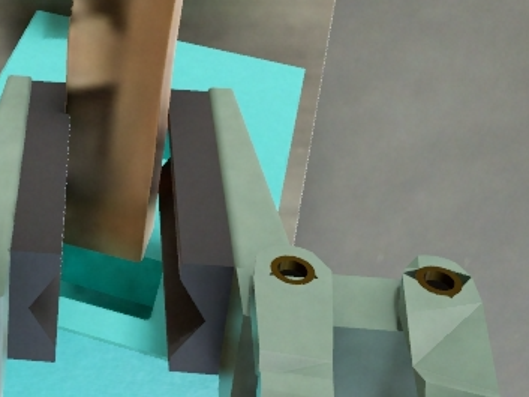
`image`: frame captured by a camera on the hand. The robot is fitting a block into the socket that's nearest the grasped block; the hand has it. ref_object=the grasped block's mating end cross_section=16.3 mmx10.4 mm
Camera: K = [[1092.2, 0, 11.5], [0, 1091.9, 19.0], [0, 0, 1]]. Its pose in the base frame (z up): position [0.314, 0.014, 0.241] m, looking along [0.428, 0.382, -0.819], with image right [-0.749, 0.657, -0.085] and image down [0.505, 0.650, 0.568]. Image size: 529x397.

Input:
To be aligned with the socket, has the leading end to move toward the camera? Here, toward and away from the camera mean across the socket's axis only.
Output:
yes

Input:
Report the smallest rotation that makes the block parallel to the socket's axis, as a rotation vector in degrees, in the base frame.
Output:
[0, 0, -1]

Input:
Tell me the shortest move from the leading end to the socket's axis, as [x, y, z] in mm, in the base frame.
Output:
[0.1, -0.1, 2.7]

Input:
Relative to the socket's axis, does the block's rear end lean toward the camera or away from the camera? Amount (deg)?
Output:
away, 0.2°

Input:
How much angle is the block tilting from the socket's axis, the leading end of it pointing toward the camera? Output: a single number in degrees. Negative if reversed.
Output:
0.2

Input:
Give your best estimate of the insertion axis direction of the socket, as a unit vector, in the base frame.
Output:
[0.69, 0.73, 0.00]

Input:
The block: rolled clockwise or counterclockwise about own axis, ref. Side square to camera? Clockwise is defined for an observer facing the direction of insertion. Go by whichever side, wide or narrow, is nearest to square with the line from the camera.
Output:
clockwise

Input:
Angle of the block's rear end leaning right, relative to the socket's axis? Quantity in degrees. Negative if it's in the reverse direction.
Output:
-1.3

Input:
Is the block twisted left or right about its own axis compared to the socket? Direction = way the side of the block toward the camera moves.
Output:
left

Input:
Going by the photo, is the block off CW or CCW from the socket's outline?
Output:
It's off 2.4° CW.

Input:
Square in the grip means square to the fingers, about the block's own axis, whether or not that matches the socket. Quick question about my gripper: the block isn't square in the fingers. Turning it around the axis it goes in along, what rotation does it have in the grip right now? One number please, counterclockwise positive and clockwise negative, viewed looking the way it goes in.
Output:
-16.2°

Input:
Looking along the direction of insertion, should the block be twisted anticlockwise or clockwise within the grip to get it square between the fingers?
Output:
anticlockwise

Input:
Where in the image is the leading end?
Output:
(107,237)

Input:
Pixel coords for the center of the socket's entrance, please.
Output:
(103,275)

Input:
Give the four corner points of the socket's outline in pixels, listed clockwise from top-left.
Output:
(62,233), (166,261), (149,321), (38,290)

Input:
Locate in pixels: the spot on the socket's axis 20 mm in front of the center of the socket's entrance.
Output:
(112,202)

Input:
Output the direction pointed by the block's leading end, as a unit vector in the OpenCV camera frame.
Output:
[-0.01, 0.82, 0.57]

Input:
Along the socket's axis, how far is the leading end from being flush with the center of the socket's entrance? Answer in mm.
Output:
7.9 mm

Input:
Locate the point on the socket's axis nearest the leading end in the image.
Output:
(107,247)

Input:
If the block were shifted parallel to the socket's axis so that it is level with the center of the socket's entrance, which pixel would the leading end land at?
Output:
(104,265)
